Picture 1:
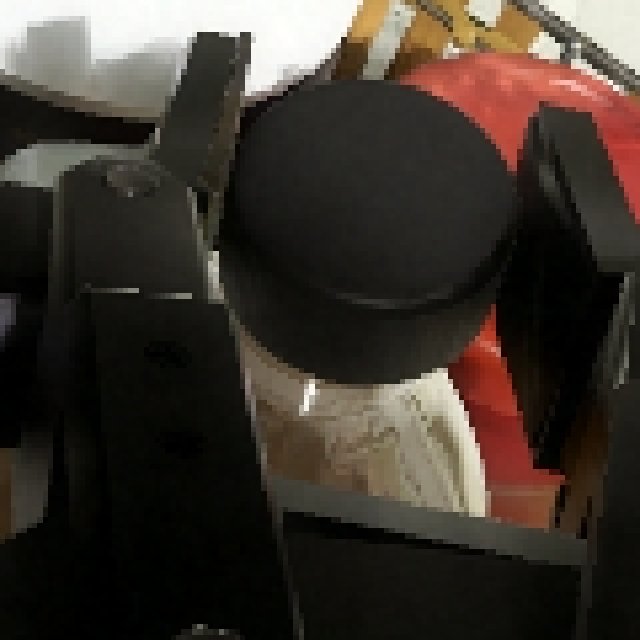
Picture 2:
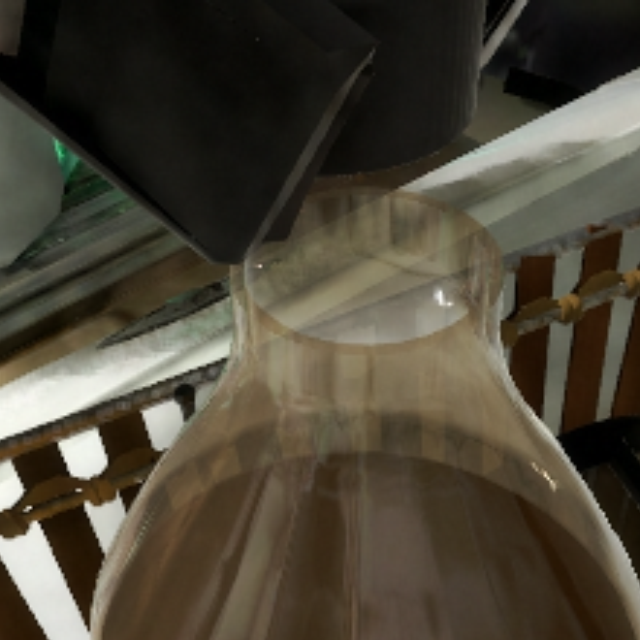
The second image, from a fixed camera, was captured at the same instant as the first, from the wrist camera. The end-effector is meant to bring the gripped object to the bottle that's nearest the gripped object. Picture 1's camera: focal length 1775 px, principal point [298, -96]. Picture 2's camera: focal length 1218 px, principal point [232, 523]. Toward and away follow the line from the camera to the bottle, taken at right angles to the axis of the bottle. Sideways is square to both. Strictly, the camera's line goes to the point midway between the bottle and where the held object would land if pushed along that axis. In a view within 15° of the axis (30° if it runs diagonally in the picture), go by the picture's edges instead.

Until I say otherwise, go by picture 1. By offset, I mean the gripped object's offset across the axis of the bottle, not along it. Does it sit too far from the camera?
No.

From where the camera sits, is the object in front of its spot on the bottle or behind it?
in front

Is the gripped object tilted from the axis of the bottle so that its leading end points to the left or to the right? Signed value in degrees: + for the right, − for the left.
6

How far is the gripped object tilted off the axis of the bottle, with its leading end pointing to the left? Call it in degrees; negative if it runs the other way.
-6

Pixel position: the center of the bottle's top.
[331, 284]

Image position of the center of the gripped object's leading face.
[357, 262]

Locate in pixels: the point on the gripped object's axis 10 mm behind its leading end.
[374, 205]

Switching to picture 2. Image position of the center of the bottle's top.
[367, 264]

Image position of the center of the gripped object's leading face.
[303, 96]

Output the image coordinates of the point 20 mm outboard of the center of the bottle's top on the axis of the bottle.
[371, 60]

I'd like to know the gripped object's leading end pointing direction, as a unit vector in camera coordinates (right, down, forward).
[0.00, 0.73, 0.68]

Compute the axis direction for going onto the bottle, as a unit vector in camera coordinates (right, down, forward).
[0.06, 0.67, 0.74]

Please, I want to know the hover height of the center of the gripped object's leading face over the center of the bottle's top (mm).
14.9

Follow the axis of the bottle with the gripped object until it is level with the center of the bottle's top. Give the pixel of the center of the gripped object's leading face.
[307, 241]

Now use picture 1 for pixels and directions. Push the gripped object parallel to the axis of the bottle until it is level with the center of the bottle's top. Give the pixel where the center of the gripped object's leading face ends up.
[320, 335]

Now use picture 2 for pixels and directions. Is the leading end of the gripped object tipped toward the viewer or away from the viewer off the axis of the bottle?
Toward

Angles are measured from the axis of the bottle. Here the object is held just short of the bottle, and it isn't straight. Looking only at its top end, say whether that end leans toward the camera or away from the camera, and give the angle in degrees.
Away from the camera, 5°

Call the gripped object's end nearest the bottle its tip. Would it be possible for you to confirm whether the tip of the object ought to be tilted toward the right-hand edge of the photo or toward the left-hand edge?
It ought to be tilted toward the right-hand edge.

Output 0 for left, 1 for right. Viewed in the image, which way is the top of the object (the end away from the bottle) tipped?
1
